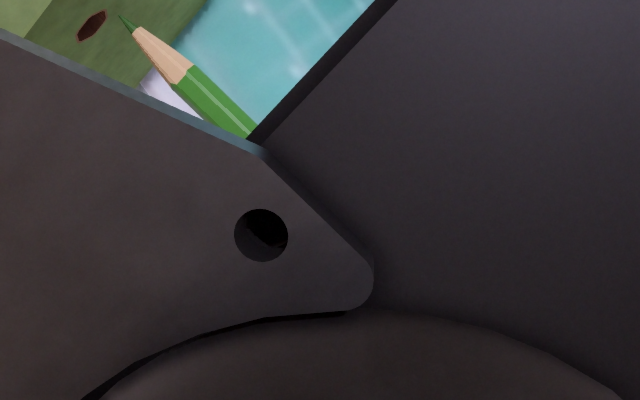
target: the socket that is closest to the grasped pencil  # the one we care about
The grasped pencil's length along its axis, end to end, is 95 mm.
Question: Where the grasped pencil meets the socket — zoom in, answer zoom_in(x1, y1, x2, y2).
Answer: zoom_in(40, 0, 230, 190)
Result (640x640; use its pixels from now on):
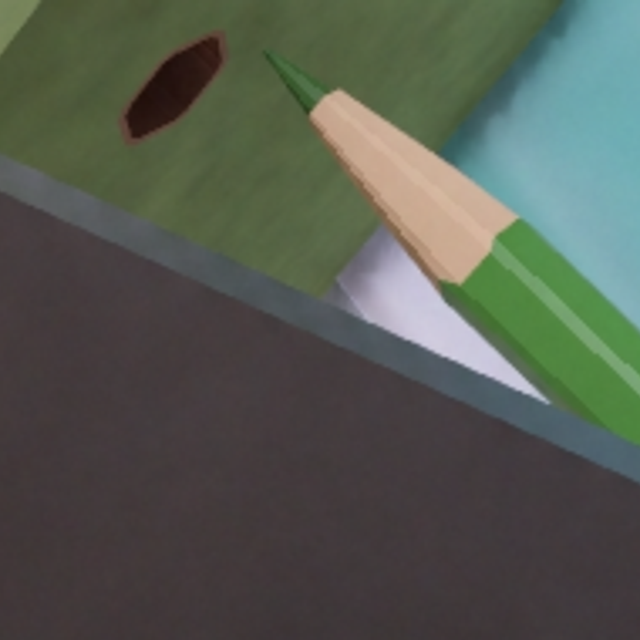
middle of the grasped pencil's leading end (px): (266, 50)
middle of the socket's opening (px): (174, 88)
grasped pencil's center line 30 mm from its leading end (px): (593, 364)
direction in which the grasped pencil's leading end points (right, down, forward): [-0.72, -0.69, -0.08]
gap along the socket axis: 3.3 mm
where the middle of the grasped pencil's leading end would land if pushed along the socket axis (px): (229, 15)

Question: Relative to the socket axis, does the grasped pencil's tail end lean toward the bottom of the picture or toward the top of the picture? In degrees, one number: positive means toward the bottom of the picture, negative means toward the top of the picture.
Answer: +1

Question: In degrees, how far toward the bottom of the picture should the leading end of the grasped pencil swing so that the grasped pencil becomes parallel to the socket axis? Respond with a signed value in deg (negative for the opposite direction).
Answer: +1
